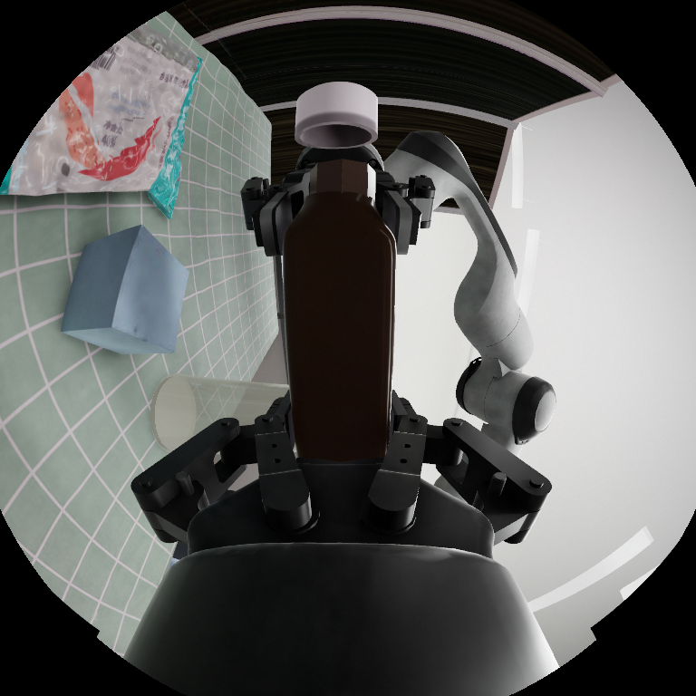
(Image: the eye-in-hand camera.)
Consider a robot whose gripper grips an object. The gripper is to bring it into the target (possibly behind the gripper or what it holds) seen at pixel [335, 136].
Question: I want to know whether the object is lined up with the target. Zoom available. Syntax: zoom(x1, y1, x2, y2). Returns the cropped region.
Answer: zoom(190, 100, 500, 410)
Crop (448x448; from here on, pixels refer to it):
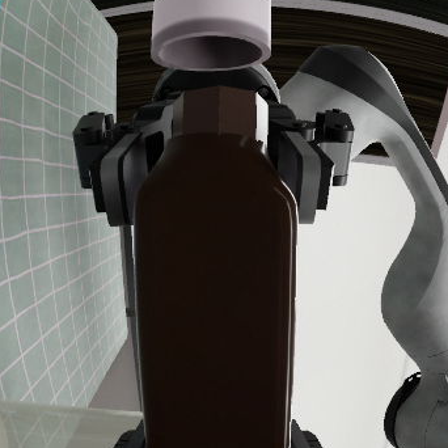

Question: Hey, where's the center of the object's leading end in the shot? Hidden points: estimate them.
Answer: [220, 102]

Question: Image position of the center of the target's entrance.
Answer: [210, 53]

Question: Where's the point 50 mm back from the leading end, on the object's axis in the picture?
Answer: [218, 249]

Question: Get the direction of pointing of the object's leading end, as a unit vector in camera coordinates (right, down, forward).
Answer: [0.01, -0.95, -0.30]

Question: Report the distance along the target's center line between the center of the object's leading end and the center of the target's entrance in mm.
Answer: 15.6 mm

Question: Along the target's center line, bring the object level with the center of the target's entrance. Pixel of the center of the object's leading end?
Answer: [220, 60]

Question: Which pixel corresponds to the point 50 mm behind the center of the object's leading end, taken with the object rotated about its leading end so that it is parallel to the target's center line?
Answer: [221, 247]

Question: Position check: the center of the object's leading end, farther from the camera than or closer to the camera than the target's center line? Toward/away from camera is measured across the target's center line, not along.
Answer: Farther

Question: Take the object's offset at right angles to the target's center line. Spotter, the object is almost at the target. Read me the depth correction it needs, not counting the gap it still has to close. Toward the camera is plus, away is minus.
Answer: +7.2 mm

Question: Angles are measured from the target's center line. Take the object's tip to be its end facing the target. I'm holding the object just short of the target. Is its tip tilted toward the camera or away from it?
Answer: Away from the camera.

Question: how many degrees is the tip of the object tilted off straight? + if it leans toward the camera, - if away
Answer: -8°

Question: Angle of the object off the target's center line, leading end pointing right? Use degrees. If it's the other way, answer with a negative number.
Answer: +1

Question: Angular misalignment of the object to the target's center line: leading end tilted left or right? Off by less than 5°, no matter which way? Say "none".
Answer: none
